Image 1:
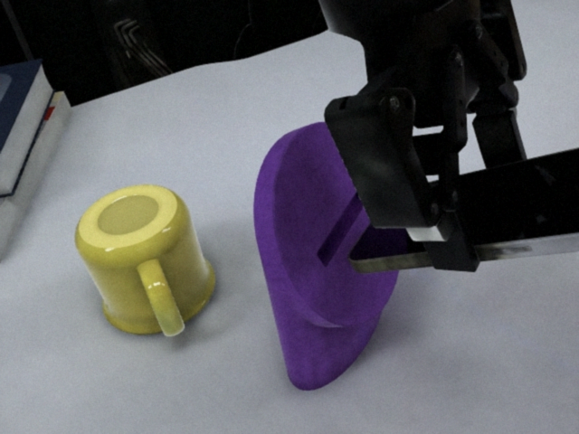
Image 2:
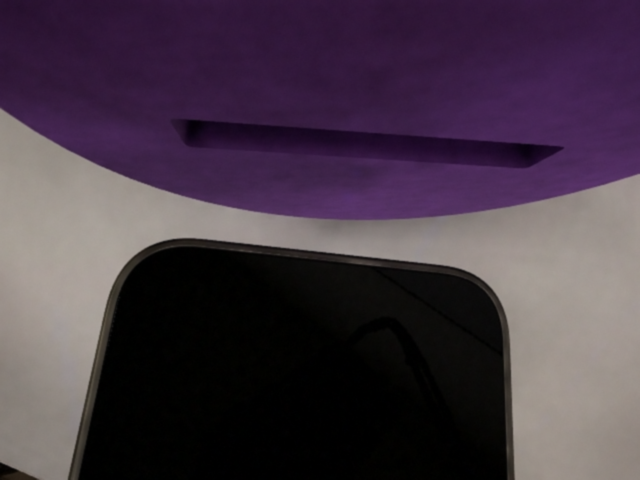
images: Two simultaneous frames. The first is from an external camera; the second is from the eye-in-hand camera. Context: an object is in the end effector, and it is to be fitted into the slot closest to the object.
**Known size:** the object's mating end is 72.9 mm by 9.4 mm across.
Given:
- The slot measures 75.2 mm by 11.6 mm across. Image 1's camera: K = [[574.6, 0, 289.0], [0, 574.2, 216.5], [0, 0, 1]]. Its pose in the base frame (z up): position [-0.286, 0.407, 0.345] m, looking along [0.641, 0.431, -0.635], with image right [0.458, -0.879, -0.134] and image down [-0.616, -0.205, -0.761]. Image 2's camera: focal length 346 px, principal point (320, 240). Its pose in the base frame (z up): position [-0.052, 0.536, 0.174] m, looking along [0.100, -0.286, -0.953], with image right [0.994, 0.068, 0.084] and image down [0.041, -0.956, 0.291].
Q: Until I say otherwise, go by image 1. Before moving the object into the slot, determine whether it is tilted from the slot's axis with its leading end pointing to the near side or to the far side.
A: Far side
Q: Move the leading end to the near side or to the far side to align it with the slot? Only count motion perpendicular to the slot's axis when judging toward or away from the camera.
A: Far side
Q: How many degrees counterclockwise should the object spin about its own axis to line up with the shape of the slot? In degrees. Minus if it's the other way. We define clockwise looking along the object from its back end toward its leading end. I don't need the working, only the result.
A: +1.5
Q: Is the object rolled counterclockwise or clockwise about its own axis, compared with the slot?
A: Clockwise
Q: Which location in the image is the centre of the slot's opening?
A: (345, 222)
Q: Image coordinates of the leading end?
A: (371, 230)
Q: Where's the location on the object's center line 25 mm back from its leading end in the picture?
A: (404, 224)
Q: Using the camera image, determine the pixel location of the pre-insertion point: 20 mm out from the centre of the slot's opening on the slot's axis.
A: (371, 217)
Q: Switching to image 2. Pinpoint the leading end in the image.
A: (323, 255)
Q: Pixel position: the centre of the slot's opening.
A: (371, 146)
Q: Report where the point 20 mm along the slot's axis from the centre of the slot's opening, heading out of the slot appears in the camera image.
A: (371, 245)
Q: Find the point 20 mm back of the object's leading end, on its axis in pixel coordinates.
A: (314, 360)
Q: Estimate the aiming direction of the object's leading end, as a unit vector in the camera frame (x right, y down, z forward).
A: [0.09, -0.97, 0.22]
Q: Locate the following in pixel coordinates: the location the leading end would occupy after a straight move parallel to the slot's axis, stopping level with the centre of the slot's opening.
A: (326, 152)
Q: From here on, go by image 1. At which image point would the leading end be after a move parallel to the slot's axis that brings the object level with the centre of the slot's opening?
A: (343, 235)
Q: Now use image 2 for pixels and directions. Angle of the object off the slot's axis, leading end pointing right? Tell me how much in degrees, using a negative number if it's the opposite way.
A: +3.3
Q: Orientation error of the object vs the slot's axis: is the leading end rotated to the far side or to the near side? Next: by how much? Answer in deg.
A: 3.4° to the far side
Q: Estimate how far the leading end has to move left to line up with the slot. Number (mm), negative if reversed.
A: -9.3
